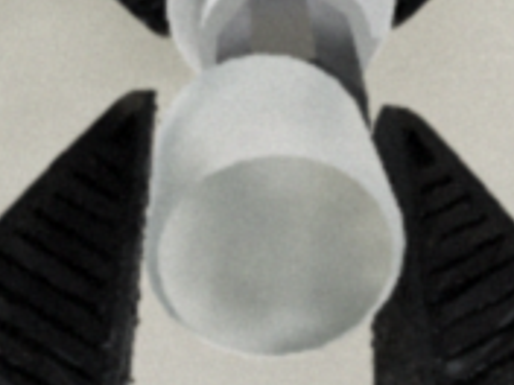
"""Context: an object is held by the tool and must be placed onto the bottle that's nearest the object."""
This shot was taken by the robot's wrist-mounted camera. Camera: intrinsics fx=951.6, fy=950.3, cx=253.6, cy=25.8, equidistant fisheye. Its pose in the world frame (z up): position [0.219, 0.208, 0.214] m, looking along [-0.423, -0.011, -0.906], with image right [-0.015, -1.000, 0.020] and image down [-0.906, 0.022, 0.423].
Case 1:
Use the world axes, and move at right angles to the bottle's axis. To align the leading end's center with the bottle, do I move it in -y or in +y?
-y
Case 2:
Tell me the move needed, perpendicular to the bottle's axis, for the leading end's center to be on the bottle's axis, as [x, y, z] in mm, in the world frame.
[-0.2, -4.4, 0.0]
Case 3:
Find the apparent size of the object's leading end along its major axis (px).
213
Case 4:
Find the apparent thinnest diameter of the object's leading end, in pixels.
192
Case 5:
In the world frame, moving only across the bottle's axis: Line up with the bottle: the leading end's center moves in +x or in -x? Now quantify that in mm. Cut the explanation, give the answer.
0.2 mm -x
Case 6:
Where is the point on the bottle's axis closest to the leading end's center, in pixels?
[297, 155]
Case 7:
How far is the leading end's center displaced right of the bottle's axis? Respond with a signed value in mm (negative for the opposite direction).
-4.4
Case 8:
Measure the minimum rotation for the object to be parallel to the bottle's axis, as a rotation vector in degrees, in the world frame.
[-2, -8, 0]
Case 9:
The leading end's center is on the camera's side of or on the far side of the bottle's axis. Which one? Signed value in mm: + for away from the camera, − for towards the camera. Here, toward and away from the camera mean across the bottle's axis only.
-0.5
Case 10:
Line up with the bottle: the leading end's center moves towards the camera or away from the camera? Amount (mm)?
0.5 mm away
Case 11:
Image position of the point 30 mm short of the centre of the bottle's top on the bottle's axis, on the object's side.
[310, 275]
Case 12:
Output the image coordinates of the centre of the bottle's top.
[294, 130]
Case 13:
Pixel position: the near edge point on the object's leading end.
[253, 54]
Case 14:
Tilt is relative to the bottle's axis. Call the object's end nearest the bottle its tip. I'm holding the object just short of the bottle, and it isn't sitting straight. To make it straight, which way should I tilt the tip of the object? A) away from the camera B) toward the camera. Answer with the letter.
B
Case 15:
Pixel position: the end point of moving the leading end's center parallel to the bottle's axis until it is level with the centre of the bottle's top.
[261, 129]
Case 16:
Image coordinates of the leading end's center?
[262, 155]
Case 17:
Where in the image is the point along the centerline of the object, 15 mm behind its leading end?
[269, 210]
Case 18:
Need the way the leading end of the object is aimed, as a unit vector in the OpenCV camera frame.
[-0.04, -0.29, 0.96]
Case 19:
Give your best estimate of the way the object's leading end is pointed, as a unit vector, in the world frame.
[-0.14, 0.03, -0.99]
